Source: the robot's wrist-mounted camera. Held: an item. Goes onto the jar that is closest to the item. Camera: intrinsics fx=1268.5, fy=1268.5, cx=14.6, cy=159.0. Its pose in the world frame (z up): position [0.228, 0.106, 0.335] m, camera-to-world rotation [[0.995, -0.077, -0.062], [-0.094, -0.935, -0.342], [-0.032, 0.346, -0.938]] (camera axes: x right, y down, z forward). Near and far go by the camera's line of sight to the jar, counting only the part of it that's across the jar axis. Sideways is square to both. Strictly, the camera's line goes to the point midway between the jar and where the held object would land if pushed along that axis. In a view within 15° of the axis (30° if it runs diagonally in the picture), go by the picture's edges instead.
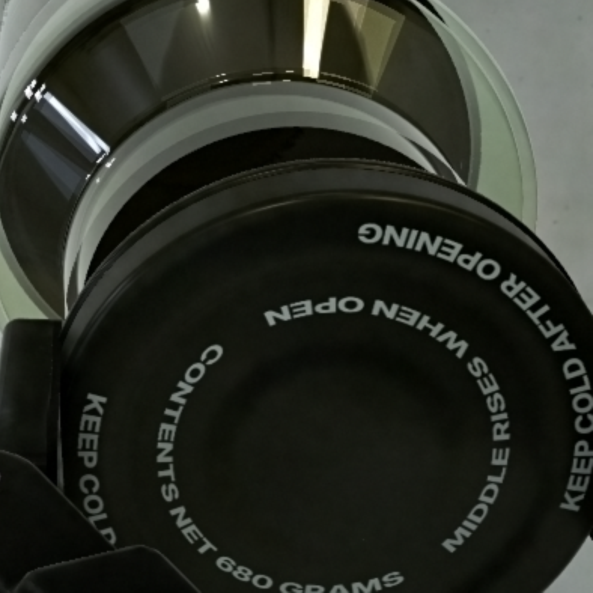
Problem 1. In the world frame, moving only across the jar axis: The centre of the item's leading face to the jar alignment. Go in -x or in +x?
-x
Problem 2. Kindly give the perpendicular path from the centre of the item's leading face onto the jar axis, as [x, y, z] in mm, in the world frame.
[-0.8, 2.8, 0.0]
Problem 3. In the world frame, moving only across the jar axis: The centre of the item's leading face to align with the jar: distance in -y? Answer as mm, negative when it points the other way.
-2.8
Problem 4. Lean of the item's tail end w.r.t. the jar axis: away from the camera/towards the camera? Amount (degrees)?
1° towards
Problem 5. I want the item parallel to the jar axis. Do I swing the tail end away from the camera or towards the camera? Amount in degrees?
1° away
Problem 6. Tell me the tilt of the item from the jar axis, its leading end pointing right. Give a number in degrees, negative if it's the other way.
0
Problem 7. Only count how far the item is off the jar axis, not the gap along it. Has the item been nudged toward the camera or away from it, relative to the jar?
Away from it
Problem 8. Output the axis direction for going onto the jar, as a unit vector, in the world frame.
[0.00, 0.00, -1.00]
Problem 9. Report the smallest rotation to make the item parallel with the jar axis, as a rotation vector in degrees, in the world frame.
[0, 0, 0]
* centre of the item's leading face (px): (317, 413)
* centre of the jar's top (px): (283, 318)
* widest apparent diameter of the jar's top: 443 px
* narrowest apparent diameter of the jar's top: 387 px
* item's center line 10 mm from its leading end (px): (333, 458)
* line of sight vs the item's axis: 33°
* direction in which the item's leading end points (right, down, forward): [0.04, -0.34, 0.94]
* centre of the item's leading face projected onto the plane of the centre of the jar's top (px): (289, 336)
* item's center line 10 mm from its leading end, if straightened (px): (333, 458)
